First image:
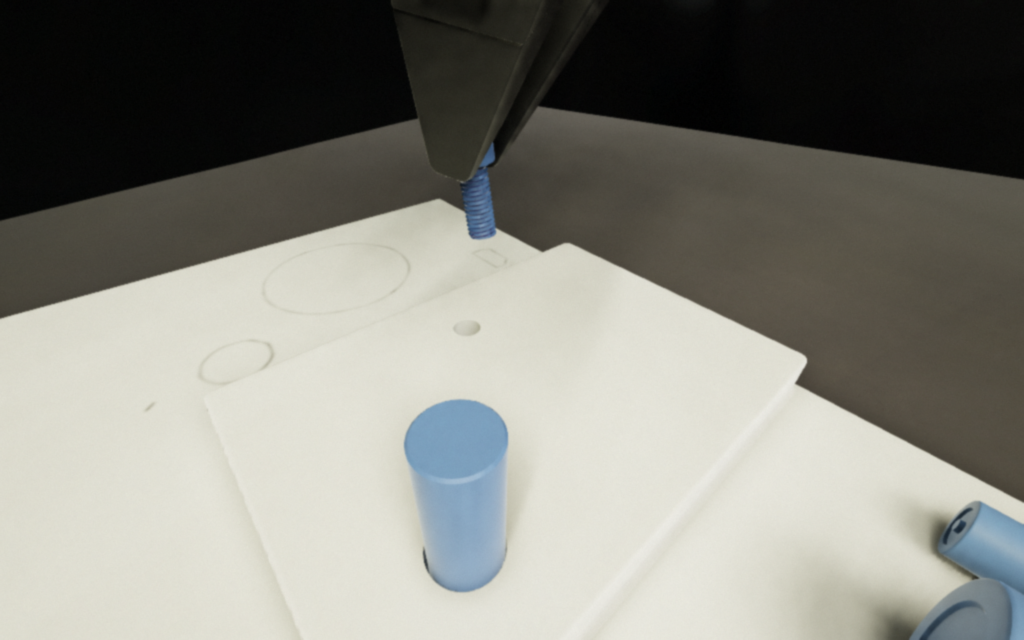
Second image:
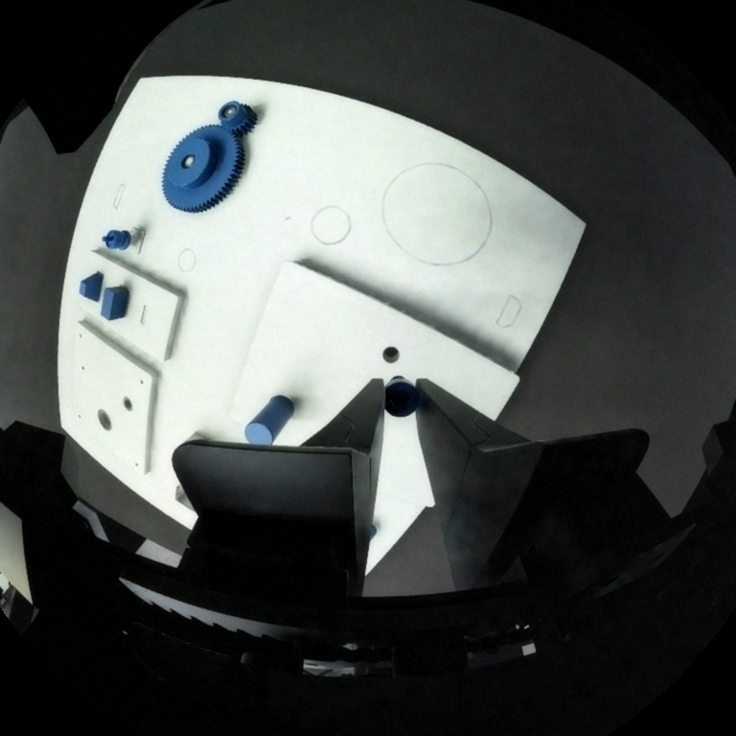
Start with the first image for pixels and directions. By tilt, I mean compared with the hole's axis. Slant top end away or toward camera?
toward
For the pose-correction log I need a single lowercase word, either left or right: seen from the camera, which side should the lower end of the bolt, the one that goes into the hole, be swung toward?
left
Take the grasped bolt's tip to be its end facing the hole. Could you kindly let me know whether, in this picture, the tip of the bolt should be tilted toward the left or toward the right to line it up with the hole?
The tip should be tilted toward the left.
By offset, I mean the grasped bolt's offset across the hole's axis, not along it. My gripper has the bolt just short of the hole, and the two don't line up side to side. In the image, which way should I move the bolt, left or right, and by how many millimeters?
Left, 6 mm
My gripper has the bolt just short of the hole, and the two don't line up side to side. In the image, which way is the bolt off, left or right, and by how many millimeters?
Right, 6 mm
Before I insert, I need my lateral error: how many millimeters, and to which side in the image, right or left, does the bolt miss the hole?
6 mm, right
